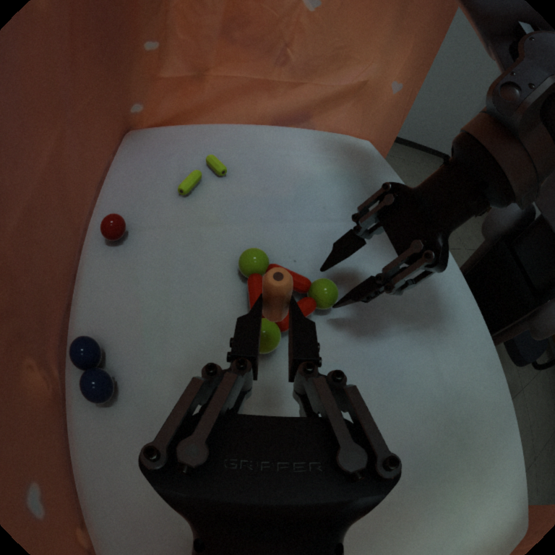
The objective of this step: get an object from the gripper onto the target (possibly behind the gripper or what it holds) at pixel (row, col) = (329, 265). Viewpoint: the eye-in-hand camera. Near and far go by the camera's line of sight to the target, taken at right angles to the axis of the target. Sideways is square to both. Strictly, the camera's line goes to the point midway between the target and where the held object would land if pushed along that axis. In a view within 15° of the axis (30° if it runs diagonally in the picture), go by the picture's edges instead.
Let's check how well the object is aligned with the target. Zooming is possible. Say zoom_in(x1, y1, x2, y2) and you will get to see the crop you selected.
zoom_in(220, 280, 320, 380)
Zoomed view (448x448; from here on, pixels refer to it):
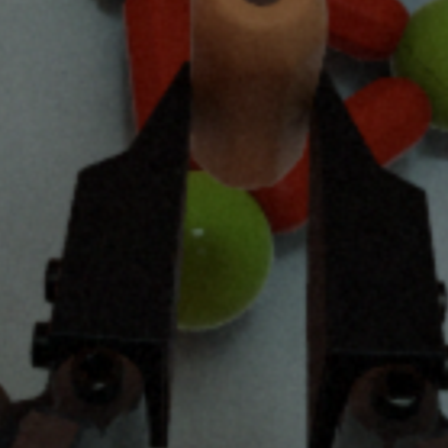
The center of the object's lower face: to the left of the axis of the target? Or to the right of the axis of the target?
right
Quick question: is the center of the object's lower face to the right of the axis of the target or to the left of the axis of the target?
right
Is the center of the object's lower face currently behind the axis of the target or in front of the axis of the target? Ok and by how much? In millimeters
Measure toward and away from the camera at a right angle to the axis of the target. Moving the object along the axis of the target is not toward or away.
in front, 3 mm
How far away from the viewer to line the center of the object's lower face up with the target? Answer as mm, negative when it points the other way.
3
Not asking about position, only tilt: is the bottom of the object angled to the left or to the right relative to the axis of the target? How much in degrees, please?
right, 8°
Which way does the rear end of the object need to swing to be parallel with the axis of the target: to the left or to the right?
right
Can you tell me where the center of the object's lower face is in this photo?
(239, 210)
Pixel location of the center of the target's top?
(204, 222)
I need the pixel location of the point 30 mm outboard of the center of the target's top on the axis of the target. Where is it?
(229, 165)
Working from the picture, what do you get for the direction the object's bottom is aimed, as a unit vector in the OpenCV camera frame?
[-0.05, 0.53, 0.84]
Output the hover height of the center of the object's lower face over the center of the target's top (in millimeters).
20 mm
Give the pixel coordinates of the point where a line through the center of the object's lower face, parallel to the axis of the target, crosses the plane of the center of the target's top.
(221, 246)
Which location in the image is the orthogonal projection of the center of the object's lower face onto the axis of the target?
(220, 185)
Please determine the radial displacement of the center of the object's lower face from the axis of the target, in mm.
6 mm
